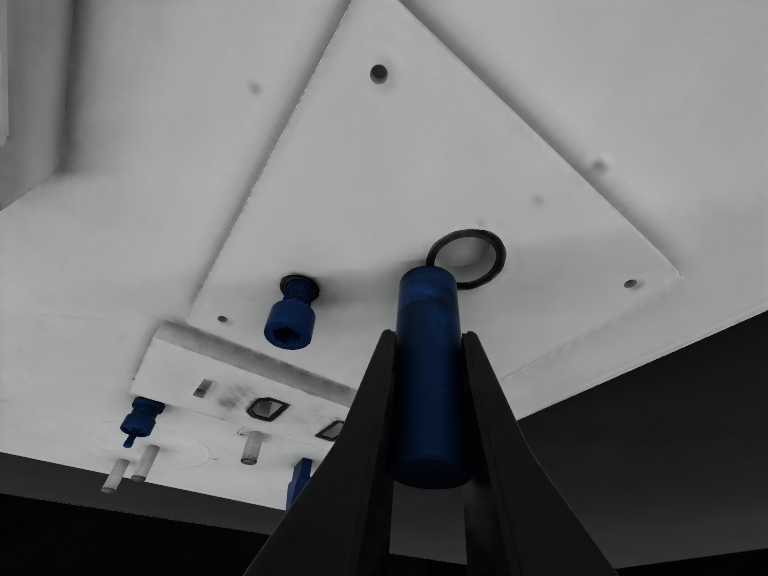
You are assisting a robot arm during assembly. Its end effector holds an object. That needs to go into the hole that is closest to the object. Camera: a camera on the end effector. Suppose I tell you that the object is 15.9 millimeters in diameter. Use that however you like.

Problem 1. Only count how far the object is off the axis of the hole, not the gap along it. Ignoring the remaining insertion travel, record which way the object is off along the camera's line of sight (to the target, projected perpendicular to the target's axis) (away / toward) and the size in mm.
Away, 2.7 mm
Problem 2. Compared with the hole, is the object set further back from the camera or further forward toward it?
Further back
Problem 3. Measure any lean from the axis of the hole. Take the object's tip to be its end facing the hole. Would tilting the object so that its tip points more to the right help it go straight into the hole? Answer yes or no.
no
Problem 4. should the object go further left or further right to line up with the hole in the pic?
further right
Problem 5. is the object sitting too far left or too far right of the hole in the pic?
too far left
